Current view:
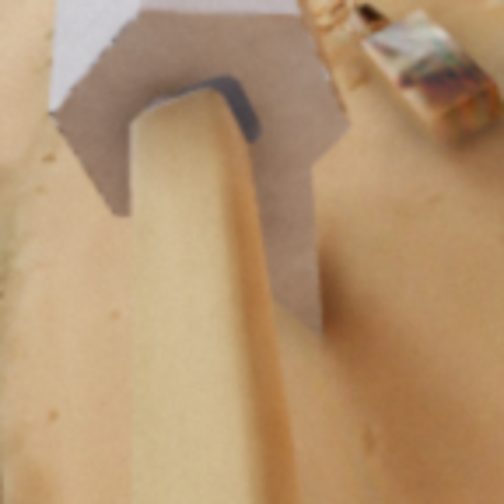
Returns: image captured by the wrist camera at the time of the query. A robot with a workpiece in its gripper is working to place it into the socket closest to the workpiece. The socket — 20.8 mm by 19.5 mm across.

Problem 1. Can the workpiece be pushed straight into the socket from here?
Not yet. Tilt the workpiece's tail end 4.5° away from the camera, pivoting on its leading end. Shift the workpiece 3.0 mm right and 2.6 mm away from the camera. Then push it straight in.
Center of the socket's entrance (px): (203, 122)
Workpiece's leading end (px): (188, 127)
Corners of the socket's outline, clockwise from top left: (137, 107), (232, 69), (267, 137), (175, 172)
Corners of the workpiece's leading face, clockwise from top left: (130, 112), (213, 79), (246, 142), (165, 174)
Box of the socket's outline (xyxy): [137, 69, 267, 172]
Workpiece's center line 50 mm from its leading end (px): (206, 343)
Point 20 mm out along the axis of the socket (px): (214, 198)
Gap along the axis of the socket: 3.8 mm
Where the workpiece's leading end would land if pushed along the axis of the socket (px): (187, 114)
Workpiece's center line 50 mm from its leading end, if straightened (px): (218, 360)
